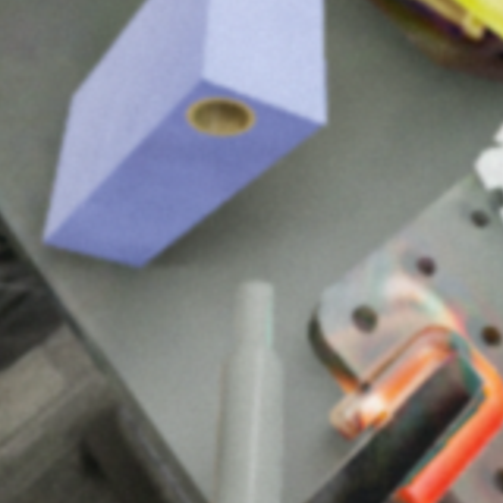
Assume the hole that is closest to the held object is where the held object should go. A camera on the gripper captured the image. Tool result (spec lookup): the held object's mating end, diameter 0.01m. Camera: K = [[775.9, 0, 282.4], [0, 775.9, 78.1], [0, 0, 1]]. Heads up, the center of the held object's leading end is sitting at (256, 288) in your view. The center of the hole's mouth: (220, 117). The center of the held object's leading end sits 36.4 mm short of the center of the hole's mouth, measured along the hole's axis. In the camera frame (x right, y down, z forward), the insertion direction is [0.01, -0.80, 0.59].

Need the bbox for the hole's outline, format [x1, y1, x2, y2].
[192, 101, 249, 132]
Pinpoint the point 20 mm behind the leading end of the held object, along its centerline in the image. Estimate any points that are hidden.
(250, 410)
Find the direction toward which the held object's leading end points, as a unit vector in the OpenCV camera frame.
[0.03, -0.80, 0.60]
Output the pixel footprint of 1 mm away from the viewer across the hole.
2.7
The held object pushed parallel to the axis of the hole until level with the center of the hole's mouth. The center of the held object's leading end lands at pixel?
(261, 113)
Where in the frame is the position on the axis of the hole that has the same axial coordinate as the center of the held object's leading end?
(209, 291)
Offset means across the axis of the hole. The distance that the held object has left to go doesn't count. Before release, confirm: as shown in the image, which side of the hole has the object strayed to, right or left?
Right
